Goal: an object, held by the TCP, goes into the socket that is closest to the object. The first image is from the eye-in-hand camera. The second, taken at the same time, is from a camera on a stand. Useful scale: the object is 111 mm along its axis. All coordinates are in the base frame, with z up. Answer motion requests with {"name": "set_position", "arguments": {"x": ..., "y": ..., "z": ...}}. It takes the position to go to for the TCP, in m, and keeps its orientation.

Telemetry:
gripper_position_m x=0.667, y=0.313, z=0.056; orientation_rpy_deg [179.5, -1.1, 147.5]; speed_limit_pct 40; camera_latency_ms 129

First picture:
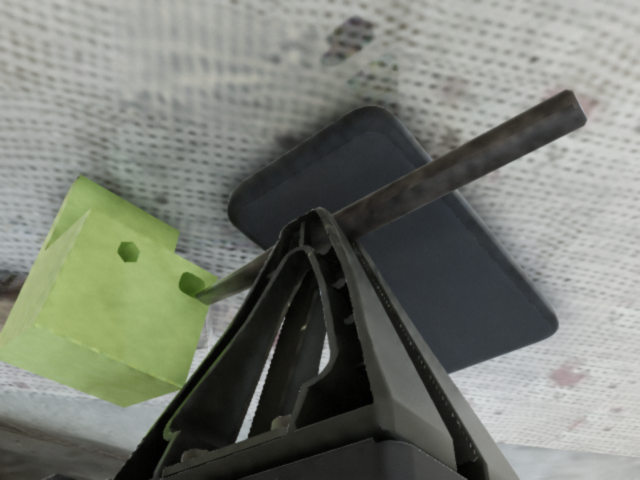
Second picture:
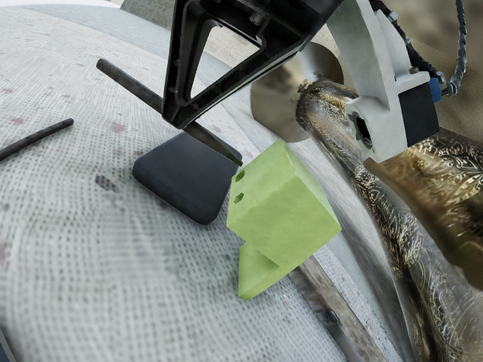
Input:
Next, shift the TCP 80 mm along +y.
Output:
{"name": "set_position", "arguments": {"x": 0.667, "y": 0.393, "z": 0.056}}
